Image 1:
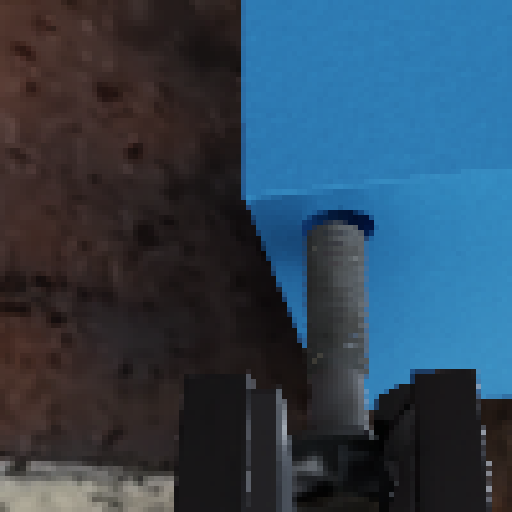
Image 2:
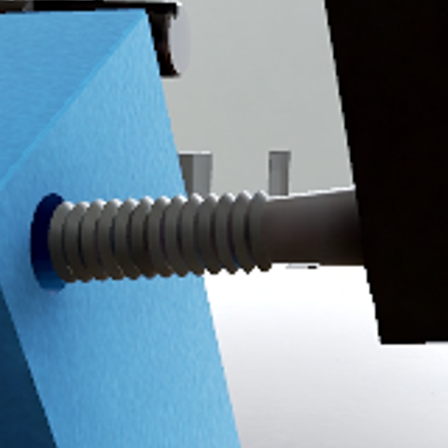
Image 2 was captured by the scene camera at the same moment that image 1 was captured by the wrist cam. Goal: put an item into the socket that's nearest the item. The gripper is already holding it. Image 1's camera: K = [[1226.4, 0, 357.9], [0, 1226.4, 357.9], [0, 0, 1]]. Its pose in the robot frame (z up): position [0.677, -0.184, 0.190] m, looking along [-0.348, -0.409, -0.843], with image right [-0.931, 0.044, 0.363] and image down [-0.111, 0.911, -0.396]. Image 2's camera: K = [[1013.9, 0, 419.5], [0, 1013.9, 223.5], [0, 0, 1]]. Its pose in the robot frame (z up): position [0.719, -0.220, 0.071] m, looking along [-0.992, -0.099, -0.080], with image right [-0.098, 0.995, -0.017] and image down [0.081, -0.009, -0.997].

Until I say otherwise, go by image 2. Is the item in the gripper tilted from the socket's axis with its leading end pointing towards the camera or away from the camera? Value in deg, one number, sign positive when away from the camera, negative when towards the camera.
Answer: 3
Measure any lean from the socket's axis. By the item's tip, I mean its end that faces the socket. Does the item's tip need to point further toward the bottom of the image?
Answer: No
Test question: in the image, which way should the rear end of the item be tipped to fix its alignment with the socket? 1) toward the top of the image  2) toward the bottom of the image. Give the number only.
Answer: 2
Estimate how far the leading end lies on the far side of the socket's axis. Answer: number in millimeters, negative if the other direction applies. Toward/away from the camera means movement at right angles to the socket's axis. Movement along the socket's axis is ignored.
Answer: -0.6
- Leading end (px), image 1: (334, 239)
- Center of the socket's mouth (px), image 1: (338, 228)
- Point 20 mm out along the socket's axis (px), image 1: (344, 369)
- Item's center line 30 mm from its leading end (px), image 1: (338, 453)
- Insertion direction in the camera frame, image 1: [-0.04, -0.91, 0.41]
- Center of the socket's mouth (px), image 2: (53, 243)
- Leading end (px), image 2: (69, 242)
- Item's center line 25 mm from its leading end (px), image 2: (323, 228)
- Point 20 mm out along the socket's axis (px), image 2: (257, 242)
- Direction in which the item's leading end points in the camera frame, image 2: [-0.99, 0.06, 0.14]
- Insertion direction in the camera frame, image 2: [-1.00, 0.01, 0.10]
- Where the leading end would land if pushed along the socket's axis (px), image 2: (50, 242)
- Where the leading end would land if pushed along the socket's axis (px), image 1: (334, 227)
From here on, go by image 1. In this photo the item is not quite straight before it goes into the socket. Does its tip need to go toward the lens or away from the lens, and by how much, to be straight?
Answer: Toward the lens, 4°
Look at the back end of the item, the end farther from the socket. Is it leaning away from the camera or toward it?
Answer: Toward it
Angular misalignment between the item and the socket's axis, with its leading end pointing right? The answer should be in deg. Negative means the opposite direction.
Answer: 1
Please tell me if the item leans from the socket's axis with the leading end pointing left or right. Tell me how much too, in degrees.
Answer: Right, 1 deg
